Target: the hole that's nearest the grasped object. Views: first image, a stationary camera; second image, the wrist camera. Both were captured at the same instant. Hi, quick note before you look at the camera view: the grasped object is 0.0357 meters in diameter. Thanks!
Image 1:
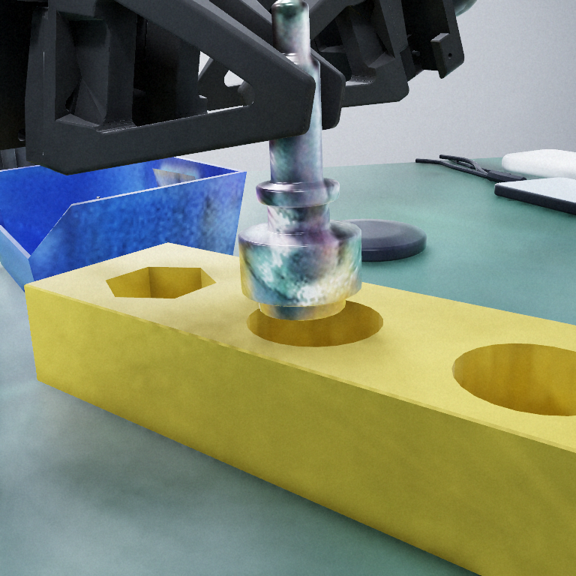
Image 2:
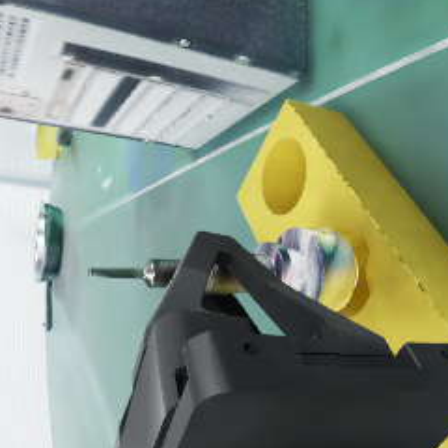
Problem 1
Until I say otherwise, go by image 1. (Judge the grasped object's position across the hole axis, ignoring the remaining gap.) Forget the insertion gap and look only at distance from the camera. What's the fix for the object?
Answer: Move it away from the camera.
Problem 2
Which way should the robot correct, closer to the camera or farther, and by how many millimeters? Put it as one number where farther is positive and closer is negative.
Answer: +1.7 mm
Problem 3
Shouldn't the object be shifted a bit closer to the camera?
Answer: No
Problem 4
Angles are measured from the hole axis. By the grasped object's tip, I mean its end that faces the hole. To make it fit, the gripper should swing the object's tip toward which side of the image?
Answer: Left
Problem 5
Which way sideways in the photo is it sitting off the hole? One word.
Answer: left
